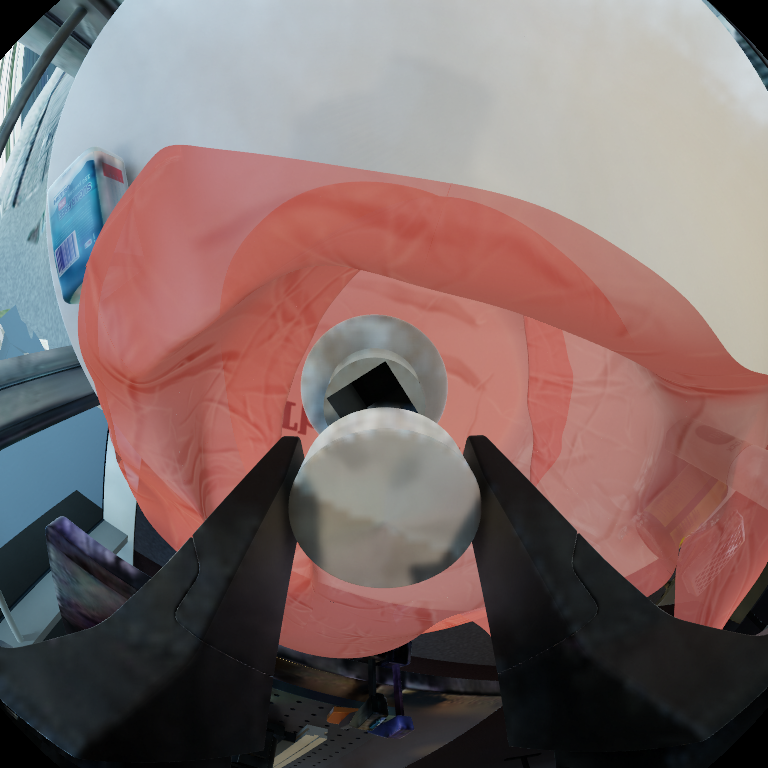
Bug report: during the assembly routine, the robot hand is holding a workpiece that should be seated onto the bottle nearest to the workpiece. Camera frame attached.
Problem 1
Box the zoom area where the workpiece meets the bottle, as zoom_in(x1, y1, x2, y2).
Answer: zoom_in(250, 290, 540, 580)
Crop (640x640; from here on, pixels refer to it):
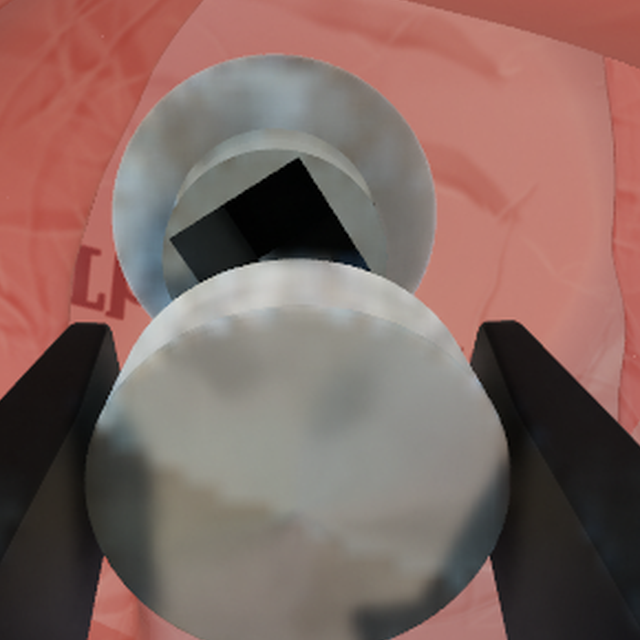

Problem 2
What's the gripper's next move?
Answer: Shift the workpiece 2.0 mm to the left and 11.6 mm toward the viewer. Then guide it straight on.

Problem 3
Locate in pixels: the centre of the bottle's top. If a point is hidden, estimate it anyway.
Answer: (274, 261)

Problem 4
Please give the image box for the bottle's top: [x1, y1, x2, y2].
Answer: [161, 149, 386, 365]

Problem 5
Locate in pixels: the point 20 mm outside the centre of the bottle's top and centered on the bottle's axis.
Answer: (274, 310)

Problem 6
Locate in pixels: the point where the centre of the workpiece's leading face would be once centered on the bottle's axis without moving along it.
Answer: (274, 336)

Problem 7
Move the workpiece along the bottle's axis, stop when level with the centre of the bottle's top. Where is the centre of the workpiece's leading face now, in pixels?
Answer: (291, 340)

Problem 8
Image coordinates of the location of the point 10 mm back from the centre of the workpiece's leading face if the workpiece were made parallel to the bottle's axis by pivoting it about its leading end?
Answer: (299, 485)

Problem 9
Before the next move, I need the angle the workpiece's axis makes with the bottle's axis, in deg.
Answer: 0
